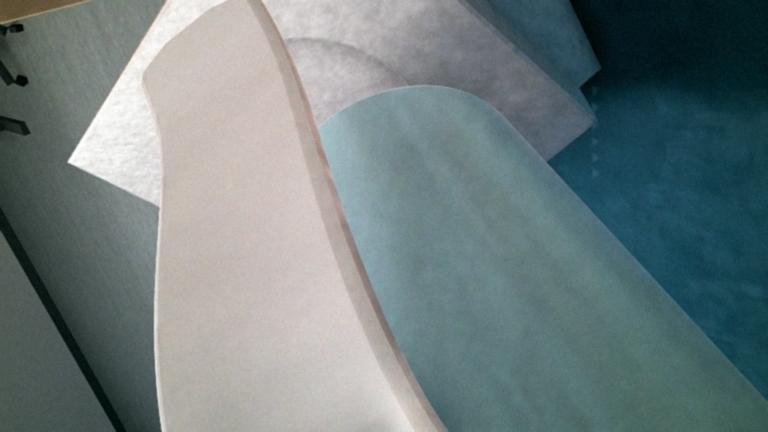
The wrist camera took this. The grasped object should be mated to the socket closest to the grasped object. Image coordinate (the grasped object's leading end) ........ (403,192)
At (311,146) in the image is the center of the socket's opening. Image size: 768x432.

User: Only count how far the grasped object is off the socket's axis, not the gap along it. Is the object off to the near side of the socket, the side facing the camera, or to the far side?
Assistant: near
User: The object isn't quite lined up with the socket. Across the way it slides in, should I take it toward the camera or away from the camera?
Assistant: away
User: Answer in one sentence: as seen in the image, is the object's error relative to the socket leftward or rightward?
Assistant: Its error is rightward.
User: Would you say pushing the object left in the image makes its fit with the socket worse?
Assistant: No
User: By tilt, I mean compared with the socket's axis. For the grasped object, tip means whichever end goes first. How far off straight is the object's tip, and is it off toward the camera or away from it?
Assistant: 2°, away from the camera
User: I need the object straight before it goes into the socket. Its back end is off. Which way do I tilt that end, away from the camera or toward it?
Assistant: Away from the camera.
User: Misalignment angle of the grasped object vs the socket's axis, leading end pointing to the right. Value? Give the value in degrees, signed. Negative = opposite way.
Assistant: -10
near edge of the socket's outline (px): (302,37)
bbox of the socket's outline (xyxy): [192, 38, 427, 229]
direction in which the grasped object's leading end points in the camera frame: [-0.22, -0.64, 0.74]
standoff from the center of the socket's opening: 28.9 mm
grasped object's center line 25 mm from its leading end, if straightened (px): (411,259)
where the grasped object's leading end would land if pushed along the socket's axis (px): (396,131)
